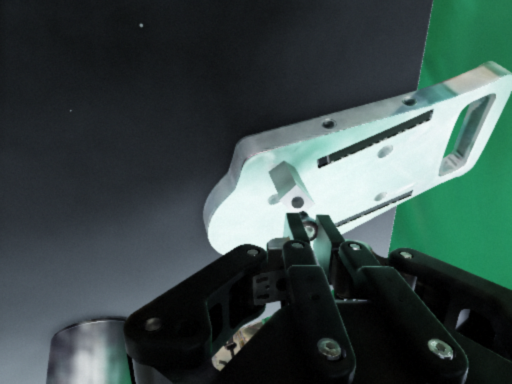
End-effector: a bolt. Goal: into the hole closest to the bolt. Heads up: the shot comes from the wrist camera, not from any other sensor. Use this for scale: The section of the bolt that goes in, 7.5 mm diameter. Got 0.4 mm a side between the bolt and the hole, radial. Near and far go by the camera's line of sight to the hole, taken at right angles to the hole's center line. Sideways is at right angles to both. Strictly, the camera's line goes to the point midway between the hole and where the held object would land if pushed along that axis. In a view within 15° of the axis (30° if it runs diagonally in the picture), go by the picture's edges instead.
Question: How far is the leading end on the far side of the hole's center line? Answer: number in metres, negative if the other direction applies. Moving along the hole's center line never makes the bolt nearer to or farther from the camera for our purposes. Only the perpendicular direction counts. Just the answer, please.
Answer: 0.0047
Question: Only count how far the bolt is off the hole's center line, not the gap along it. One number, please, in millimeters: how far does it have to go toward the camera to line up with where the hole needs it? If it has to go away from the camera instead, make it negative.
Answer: +4.7 mm
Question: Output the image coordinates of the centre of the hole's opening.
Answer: (297,202)
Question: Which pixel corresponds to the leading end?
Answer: (302,216)
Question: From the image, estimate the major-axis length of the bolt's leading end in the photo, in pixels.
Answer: 13
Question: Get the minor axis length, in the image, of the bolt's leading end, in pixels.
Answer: 12
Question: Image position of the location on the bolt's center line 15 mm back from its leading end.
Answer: (306,225)
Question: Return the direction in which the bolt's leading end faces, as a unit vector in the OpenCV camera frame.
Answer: [0.02, -0.25, 0.97]
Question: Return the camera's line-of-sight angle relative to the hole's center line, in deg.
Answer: 19
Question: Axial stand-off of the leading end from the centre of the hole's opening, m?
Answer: 0.0147 m
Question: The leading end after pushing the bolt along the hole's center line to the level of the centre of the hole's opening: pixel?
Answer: (299,209)
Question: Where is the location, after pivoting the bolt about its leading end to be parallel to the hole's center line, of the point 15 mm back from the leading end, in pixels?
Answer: (306,226)
